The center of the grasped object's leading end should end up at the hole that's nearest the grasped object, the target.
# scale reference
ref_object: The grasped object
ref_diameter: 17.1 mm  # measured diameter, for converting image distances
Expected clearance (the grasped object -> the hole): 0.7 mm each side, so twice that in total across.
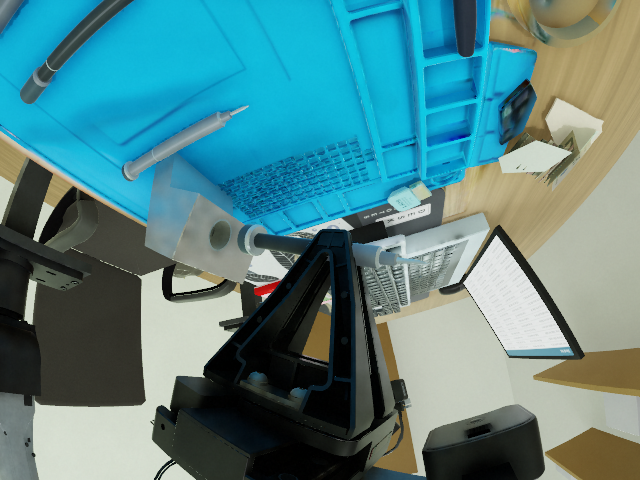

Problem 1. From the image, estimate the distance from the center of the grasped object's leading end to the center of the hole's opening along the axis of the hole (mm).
24.2
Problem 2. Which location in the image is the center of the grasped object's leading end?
(247, 238)
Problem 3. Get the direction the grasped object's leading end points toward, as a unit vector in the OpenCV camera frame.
[-0.85, -0.10, 0.51]
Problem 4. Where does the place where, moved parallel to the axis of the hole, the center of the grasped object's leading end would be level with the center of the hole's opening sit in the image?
(217, 229)
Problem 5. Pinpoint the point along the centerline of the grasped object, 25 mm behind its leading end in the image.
(281, 243)
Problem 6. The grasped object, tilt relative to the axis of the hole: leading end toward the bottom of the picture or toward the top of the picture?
down
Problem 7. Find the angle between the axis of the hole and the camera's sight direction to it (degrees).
48
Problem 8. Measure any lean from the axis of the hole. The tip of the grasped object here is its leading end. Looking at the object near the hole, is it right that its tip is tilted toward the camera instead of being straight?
No
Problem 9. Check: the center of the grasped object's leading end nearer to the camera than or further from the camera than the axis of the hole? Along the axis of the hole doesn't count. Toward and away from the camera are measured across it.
nearer
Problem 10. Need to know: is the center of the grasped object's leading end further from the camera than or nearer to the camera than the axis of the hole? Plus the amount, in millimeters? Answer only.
4.1 mm nearer
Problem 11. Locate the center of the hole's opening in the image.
(220, 235)
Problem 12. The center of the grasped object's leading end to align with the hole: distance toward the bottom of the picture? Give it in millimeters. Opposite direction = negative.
2.8
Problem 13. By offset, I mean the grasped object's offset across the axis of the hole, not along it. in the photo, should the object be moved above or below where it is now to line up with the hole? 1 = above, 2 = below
2
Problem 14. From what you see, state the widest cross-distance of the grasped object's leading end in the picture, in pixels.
30
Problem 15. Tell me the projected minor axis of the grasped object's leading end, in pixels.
21
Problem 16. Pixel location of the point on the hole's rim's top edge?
(224, 221)
